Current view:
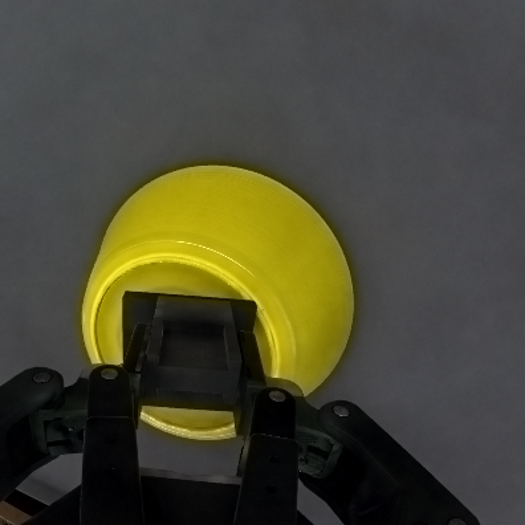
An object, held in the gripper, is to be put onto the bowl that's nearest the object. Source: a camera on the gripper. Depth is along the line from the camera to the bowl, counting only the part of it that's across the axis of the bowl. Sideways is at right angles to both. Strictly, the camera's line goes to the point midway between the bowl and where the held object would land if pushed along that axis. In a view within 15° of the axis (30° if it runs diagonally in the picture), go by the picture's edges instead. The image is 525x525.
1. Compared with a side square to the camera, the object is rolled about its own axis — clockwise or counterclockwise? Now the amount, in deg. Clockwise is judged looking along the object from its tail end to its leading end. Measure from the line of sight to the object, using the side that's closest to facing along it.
2.4 degrees clockwise
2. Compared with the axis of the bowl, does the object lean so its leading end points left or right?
Left
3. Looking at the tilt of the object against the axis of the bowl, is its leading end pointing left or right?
Left
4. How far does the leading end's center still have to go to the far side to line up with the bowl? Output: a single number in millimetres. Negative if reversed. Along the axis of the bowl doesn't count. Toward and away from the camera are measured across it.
13.2
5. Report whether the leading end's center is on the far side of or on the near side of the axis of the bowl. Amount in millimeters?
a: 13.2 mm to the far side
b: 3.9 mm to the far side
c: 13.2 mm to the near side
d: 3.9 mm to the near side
c
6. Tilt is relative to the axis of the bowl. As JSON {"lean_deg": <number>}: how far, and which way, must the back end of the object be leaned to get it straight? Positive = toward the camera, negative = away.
{"lean_deg": -11.3}
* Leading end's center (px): [185, 354]
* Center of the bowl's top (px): [178, 352]
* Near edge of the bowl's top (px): [242, 265]
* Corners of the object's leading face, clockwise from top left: [125, 290], [255, 300], [237, 409], [124, 401]
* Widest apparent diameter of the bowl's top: 226 px
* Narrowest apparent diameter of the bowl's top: 183 px
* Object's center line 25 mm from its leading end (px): [184, 384]
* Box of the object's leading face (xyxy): [124, 290, 255, 409]
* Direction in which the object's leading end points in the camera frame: [0.02, -0.42, 0.91]
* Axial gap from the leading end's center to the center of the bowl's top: 15.7 mm
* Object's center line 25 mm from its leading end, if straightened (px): [164, 382]
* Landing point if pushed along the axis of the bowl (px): [196, 339]
